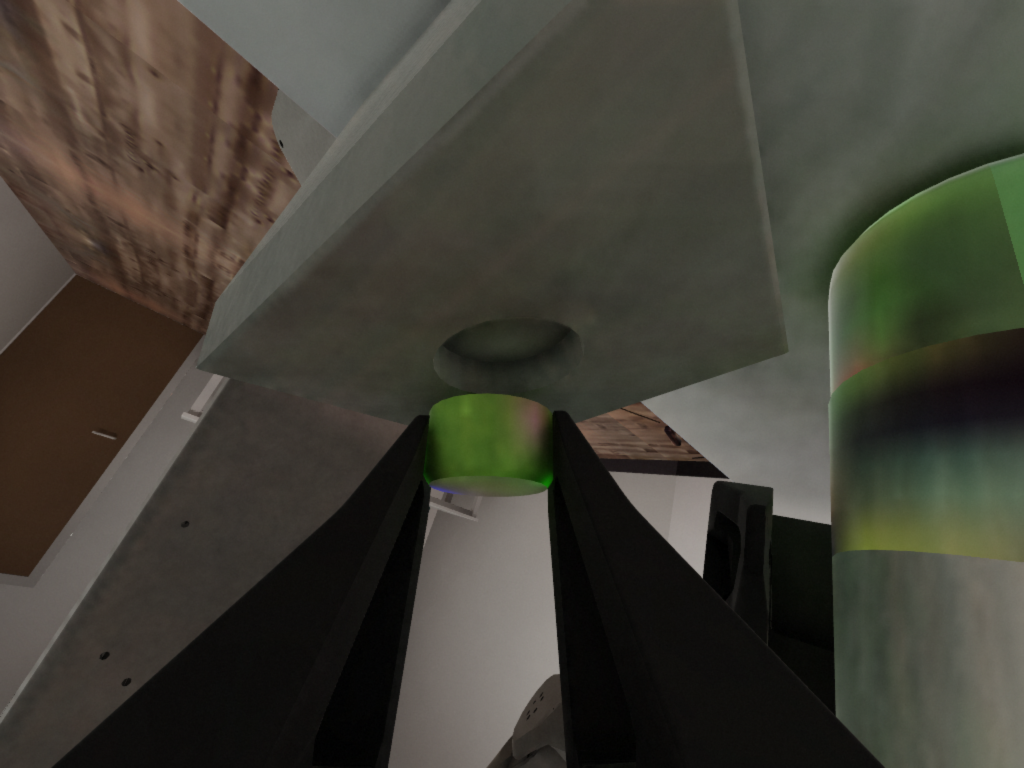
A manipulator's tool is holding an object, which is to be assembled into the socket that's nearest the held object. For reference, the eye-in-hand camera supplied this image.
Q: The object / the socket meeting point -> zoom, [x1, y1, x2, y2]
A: [310, 260, 620, 570]
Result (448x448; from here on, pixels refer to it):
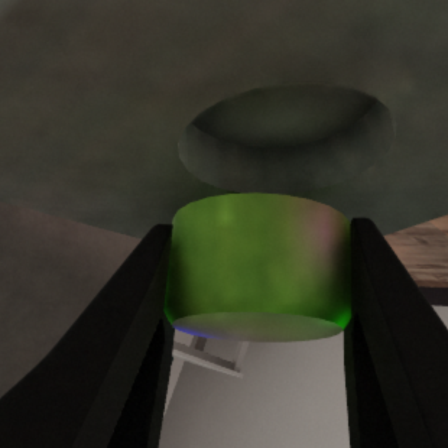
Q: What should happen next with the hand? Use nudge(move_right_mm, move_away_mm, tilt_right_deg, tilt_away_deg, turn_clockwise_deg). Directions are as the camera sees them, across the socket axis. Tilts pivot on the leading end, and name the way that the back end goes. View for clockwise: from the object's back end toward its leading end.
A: nudge(5.7, -12.1, 7, -1, 0)
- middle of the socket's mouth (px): [288, 148]
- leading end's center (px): [262, 228]
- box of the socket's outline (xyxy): [178, 82, 396, 194]
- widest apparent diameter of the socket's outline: 220 px
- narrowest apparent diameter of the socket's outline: 110 px
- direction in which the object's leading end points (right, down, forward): [0.02, -0.91, 0.42]
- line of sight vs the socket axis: 61 degrees
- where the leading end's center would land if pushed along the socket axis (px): [258, 184]
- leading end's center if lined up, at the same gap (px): [294, 195]
